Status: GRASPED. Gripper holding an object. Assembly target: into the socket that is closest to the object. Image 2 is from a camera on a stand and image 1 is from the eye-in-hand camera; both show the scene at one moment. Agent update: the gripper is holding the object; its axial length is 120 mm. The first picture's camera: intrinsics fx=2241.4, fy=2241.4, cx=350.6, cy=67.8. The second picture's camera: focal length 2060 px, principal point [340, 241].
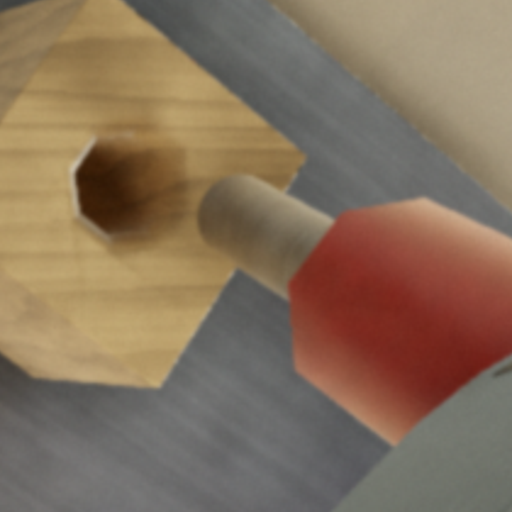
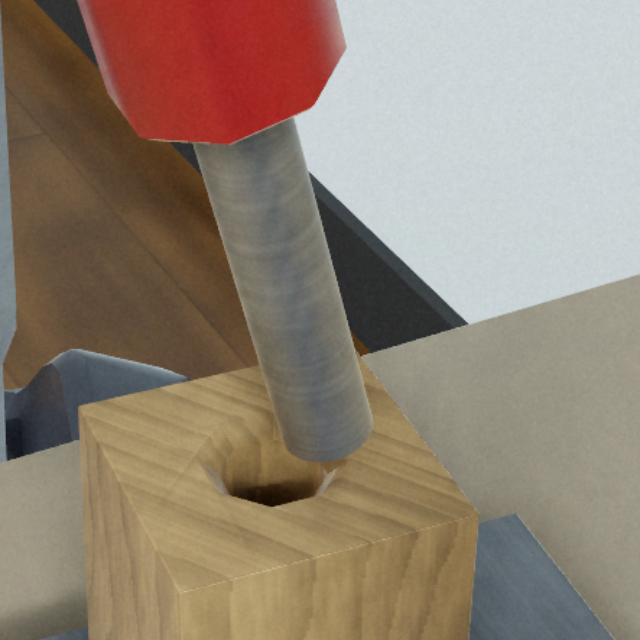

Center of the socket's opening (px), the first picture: [129, 184]
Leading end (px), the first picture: [235, 214]
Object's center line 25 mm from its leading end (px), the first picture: [323, 267]
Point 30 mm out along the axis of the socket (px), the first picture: [263, 170]
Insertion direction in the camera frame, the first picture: [-0.49, 0.09, 0.87]
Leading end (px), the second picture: [328, 433]
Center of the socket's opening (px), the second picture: [272, 457]
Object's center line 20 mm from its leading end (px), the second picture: [282, 269]
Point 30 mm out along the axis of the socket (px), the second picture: [276, 189]
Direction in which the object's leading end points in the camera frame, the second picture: [0.19, 0.76, 0.62]
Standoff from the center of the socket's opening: 8 mm
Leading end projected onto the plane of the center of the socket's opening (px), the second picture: [326, 504]
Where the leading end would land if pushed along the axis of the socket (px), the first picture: [200, 217]
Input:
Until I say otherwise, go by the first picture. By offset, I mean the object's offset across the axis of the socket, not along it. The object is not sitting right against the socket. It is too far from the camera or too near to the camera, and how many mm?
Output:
Too far from the camera, by 8 mm.
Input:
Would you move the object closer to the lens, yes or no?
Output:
Yes
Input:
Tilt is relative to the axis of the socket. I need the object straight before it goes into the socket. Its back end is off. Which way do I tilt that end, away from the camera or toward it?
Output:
Away from the camera.
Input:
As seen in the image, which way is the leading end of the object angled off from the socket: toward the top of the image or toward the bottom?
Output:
top
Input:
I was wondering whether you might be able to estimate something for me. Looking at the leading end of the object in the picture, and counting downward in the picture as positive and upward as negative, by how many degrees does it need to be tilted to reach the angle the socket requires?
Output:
+12°
